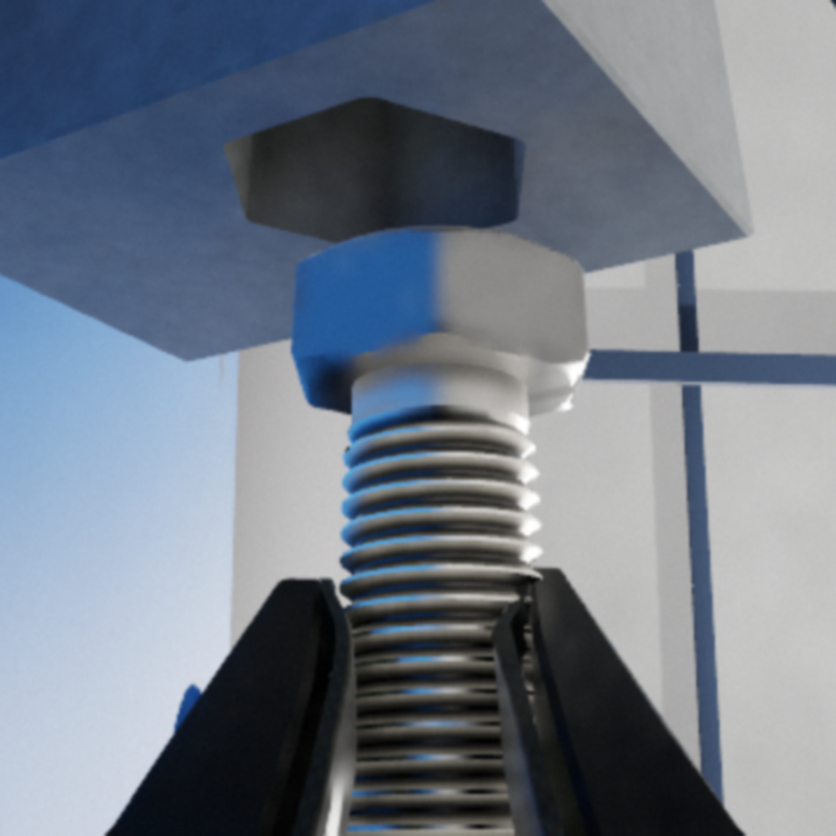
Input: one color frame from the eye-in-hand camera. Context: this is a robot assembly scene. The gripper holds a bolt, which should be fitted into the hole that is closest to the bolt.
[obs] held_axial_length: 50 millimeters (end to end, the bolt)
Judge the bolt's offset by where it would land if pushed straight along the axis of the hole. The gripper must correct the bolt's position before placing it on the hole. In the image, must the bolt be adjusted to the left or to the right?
To the left
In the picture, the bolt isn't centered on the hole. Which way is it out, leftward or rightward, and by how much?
Rightward, 5.5 mm
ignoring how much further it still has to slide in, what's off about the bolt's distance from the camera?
it's too close
